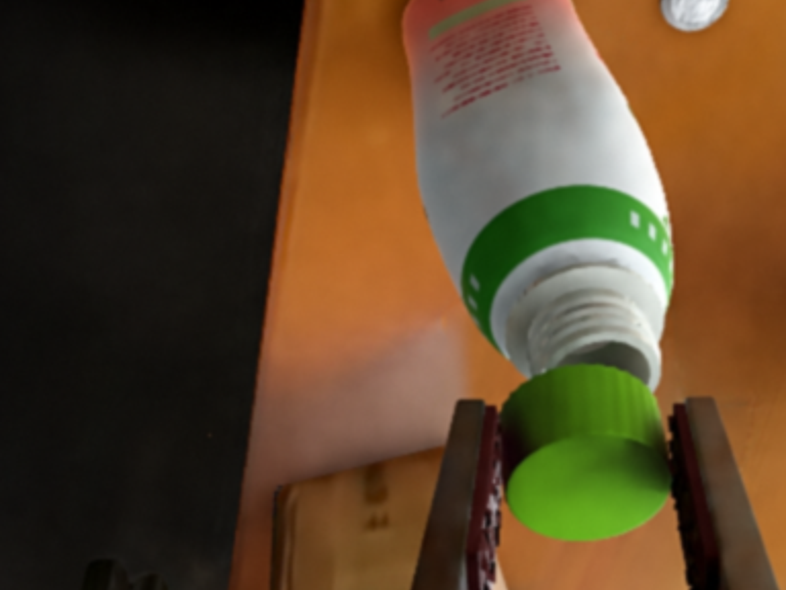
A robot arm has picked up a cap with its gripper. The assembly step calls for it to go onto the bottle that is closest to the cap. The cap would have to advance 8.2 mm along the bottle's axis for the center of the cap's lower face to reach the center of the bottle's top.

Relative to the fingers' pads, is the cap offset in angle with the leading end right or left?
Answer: Left
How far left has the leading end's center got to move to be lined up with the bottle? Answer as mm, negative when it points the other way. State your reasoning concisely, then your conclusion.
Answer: Leading end at x=577, y=422, bottle at x=599, y=380
Gap along the axis ≈ 8.2 mm
Pushed straight on, it lands at x=569, y=392
Its miss has a component of 32.4 px left
Scale that way ≈ 5.01 px/mm
Offset = 32.4 / 5.01 = 6.5 mm
Answer: -6.5
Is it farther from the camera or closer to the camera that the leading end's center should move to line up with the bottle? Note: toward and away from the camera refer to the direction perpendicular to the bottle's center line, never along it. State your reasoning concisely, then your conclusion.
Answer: Leading end at x=577, y=422, bottle at x=599, y=380
Gap along the axis ≈ 8.2 mm
Pushed straight on, it lands at x=569, y=392
Its miss has a component of 3.9 px farther from the camera
Scale that way ≈ 3.56 px/mm
Offset = 3.9 / 3.56 = 1.1 mm
Answer: Closer
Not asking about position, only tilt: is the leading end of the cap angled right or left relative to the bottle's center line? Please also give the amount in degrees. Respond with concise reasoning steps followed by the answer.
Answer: Leading end at x=577, y=422
10 mm back along its center line: x=584, y=463
If it were straight, that would be at x=588, y=462
The difference has a component of 4.1 px left
At about 5.43 px/mm, that's 4.1 / 5.43 = 0.8 mm
Its tail end leans asin(0.8 / 10) = 5° that way, so its leading end points right
Answer: Right, 5°
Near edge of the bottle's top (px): x=587, y=335
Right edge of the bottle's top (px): x=660, y=363
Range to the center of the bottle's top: 18.7 cm
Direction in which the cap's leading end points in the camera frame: [-0.04, -0.58, 0.81]
